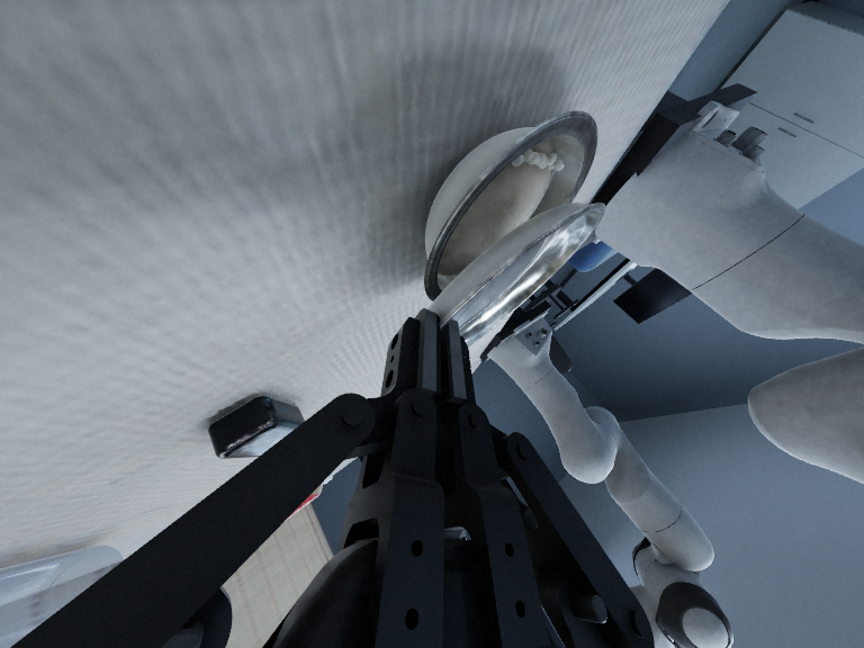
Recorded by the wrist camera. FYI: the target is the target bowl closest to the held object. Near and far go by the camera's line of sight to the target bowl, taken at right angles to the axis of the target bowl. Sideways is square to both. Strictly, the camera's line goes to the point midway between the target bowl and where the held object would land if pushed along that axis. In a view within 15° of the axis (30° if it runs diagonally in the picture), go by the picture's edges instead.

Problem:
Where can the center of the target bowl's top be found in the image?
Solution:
(509, 234)
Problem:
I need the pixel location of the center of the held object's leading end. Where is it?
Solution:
(483, 289)
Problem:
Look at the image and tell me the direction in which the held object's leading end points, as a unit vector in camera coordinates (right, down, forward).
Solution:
[-0.61, -0.75, 0.25]
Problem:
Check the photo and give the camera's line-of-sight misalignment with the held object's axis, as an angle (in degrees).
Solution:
76.9 degrees
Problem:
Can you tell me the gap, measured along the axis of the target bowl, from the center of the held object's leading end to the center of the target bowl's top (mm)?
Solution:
21.8 mm
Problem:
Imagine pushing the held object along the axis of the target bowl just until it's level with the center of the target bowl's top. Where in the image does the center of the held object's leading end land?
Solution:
(461, 265)
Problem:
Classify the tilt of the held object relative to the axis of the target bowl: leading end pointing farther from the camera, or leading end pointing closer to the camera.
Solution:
closer
